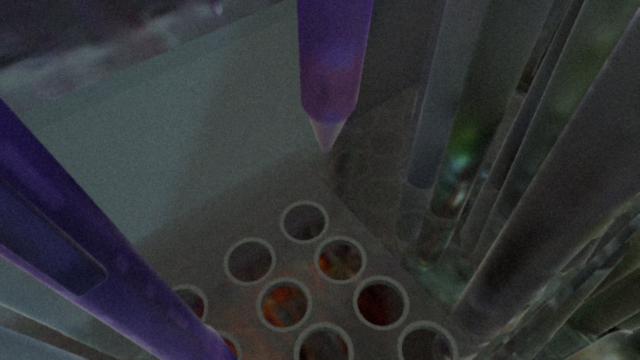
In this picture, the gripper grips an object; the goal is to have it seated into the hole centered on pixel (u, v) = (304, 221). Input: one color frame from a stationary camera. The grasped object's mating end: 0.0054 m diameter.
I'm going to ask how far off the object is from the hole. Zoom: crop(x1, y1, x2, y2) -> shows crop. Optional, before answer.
crop(220, 20, 500, 300)
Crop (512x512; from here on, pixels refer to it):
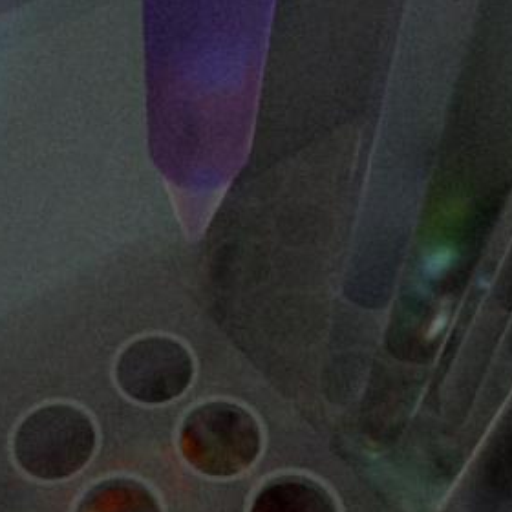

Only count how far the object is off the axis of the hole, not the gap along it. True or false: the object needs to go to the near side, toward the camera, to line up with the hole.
False

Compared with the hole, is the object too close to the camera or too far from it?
Too close

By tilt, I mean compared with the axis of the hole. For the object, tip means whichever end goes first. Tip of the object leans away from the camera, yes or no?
Yes

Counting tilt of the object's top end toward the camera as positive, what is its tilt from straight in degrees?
3°

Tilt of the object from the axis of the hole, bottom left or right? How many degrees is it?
Left, 3 deg

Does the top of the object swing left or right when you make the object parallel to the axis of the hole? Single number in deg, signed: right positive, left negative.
-3
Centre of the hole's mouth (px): (154, 367)
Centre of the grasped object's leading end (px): (193, 240)
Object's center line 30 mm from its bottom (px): (205, 30)
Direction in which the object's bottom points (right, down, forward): [-0.03, 0.54, 0.84]
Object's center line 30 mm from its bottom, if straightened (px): (187, 18)
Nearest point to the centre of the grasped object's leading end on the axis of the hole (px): (140, 235)
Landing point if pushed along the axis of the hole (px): (196, 372)
